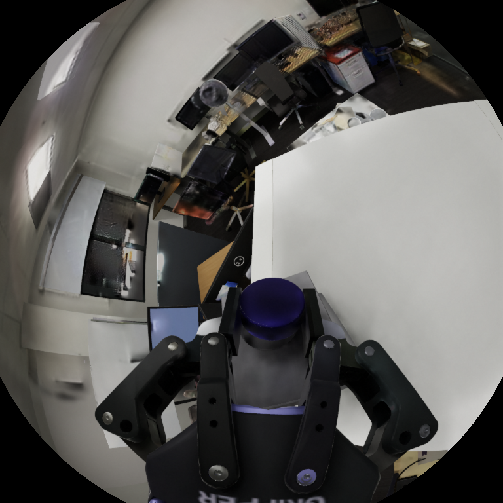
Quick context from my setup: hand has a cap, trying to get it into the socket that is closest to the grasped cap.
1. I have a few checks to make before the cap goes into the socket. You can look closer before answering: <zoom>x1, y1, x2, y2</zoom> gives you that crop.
<zoom>210, 260, 330, 380</zoom>
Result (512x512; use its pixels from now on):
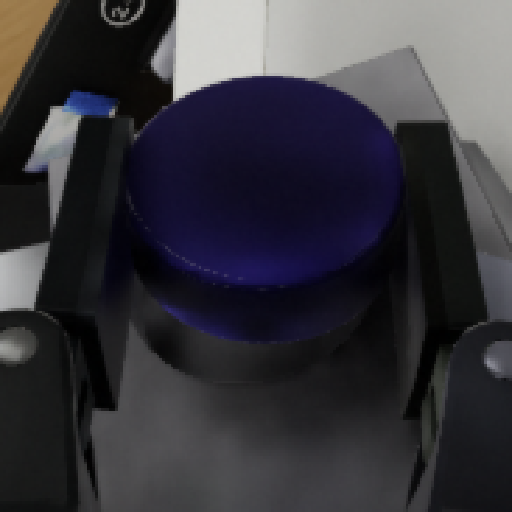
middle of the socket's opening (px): [249, 264]
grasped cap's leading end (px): [263, 232]
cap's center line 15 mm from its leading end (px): [265, 170]
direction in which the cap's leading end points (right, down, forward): [0.06, 0.81, 0.59]
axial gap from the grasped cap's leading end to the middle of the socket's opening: 8.9 mm
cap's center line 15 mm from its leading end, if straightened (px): [242, 179]
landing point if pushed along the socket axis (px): [274, 258]

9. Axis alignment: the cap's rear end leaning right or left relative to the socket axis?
right

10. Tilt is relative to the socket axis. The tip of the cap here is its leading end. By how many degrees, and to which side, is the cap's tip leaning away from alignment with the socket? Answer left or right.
13 degrees, left
